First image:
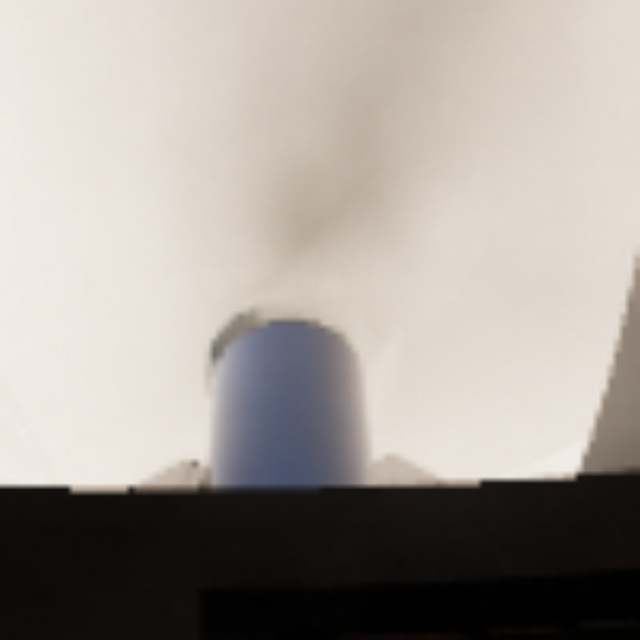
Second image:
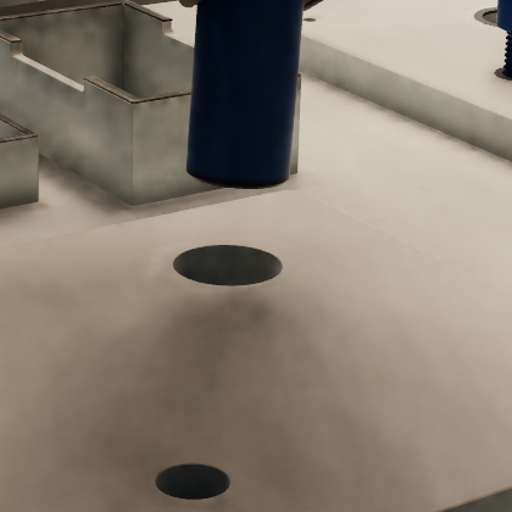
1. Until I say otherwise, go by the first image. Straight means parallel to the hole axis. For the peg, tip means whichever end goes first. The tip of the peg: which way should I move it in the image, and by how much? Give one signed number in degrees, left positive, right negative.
4°
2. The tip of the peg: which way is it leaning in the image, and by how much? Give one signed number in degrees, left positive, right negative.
-4°
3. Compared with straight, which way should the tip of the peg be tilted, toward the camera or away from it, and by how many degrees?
Away from the camera, 4°
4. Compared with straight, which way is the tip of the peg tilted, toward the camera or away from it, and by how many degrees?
Toward the camera, 4°
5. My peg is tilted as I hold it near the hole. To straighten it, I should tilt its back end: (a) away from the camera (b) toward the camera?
b
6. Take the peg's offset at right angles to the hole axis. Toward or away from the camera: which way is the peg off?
Toward the camera
